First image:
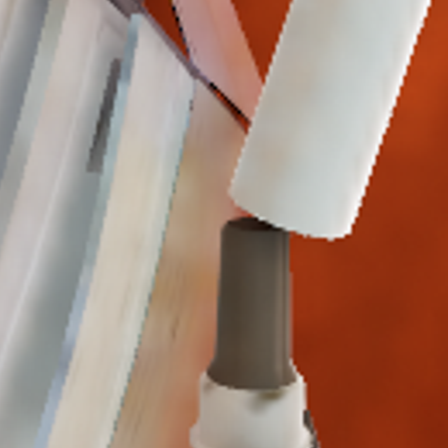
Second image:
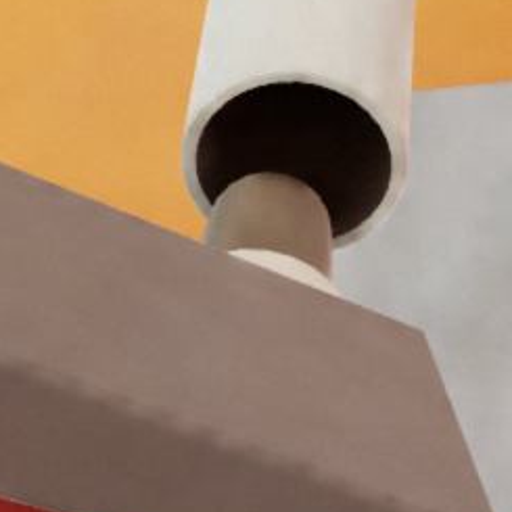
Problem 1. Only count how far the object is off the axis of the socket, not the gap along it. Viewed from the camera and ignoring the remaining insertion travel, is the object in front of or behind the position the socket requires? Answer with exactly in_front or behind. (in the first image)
in_front
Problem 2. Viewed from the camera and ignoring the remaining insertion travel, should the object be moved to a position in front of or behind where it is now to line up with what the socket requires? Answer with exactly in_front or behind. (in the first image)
behind
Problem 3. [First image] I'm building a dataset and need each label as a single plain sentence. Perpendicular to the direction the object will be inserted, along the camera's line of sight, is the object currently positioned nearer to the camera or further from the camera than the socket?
It is positioned nearer to the camera.
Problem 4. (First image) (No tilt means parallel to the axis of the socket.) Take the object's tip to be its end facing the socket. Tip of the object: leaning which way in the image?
Left
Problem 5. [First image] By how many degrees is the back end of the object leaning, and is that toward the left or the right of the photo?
16°, toward the right.
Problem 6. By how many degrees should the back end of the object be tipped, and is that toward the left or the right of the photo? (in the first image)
16°, toward the left.
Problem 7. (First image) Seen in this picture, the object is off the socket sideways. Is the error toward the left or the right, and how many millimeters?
Toward the left, 3.3 mm
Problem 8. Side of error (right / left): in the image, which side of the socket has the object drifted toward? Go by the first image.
Left
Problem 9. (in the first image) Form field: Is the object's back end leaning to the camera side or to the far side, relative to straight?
The back end leans 3° to the camera side.
